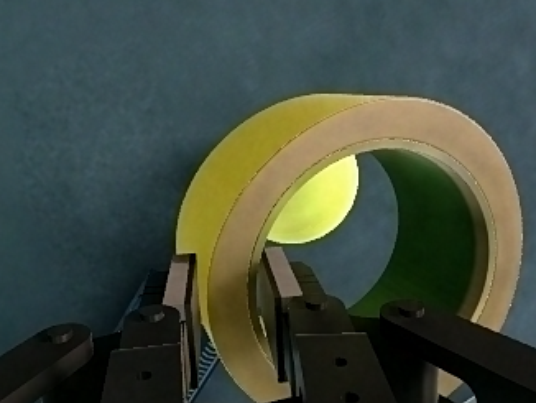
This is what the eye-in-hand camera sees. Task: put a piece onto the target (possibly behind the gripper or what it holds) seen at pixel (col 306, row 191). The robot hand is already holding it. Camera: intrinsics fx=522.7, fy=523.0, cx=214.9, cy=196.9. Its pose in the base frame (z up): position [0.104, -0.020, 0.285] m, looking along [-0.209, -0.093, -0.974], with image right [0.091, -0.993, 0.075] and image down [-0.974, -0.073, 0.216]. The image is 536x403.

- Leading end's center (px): (310, 230)
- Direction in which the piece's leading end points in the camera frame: [-0.24, -0.20, 0.95]
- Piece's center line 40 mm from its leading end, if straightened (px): (342, 267)
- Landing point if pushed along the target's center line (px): (292, 211)
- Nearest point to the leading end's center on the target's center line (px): (326, 208)
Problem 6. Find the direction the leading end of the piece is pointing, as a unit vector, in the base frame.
[-0.02, 0.16, -0.99]
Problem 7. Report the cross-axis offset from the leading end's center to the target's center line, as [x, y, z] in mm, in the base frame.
[9.4, -5.0, 0.0]
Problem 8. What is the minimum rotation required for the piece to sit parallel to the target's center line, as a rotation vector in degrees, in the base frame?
[-9, -1, 0]
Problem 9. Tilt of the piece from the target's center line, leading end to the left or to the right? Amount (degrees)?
Left, 10°
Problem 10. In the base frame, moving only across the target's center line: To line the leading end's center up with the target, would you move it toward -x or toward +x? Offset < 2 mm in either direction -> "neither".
+x
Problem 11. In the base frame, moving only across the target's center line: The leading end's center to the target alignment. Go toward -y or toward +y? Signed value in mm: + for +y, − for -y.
-5
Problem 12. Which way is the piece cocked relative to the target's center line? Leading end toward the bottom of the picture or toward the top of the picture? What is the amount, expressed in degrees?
0°
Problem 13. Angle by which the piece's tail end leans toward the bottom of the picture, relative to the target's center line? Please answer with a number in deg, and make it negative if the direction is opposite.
0
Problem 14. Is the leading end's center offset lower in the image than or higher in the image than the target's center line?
Lower
